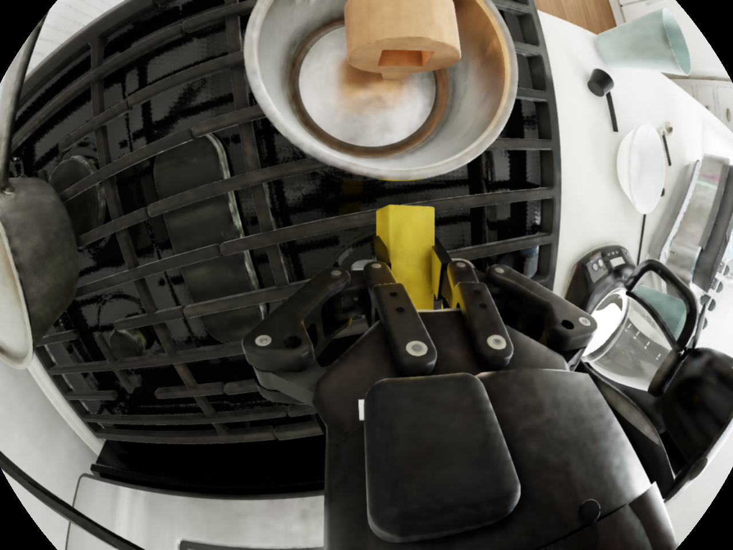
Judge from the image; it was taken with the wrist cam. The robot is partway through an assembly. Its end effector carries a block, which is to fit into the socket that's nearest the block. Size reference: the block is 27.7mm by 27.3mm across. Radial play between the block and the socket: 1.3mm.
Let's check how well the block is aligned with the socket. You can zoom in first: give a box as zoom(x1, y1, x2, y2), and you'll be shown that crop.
zoom(280, 0, 680, 400)
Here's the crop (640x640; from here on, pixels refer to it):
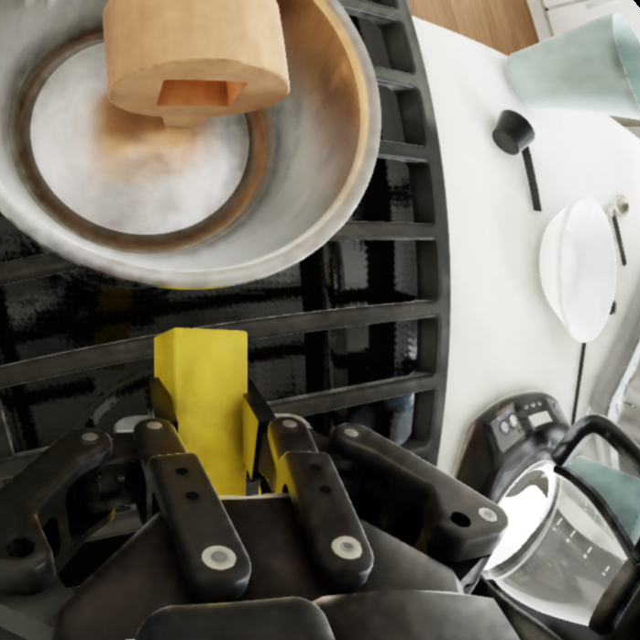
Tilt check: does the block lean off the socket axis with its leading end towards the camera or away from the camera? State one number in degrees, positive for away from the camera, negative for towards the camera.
17.2
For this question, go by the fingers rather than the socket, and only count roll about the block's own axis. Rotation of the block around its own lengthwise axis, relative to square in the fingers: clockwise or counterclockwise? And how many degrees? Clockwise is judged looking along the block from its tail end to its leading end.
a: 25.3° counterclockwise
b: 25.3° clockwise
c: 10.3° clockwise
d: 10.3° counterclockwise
c
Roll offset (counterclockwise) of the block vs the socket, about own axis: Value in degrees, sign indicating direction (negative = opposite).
-9.6
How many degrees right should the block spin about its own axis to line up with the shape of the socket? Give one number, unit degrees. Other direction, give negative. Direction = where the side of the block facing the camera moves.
-9.6
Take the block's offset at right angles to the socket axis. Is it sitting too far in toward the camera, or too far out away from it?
Too far in toward the camera
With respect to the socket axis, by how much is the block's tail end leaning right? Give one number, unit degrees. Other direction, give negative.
-0.9
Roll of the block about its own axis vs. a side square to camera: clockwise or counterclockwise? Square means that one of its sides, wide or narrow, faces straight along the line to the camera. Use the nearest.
clockwise
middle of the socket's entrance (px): (199, 93)
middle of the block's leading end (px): (198, 333)
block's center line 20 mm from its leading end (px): (198, 387)
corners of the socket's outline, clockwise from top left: (163, 79), (248, 82), (228, 106), (155, 105)
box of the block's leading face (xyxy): [153, 326, 248, 338]
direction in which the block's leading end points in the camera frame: [-0.01, -0.99, -0.11]
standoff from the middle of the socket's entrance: 94 mm
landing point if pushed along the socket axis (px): (182, 85)
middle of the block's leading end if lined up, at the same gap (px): (213, 328)
